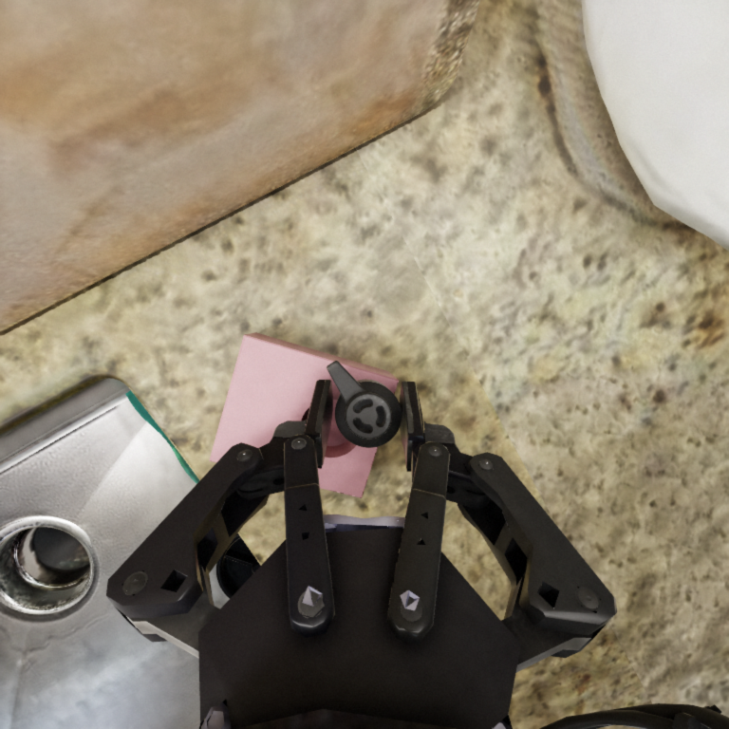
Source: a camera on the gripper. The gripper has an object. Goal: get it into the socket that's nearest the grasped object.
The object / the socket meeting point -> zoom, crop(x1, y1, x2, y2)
crop(240, 290, 480, 530)
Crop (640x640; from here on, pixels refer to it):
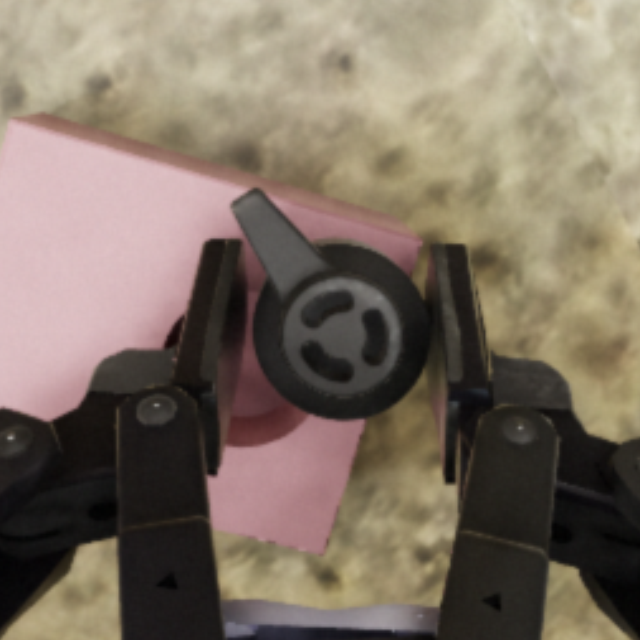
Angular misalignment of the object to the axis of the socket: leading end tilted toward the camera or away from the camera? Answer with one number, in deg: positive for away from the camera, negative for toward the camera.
+8
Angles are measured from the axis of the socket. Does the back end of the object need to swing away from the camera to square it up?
Yes
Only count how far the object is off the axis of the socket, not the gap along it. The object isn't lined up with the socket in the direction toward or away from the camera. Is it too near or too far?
Too near
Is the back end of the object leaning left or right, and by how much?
Left, 2°
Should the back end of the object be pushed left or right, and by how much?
Right, 2°
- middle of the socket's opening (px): [243, 369]
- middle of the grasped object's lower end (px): [337, 315]
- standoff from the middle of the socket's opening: 3.3 mm
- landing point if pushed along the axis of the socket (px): [335, 311]
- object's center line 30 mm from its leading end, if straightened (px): [357, 357]
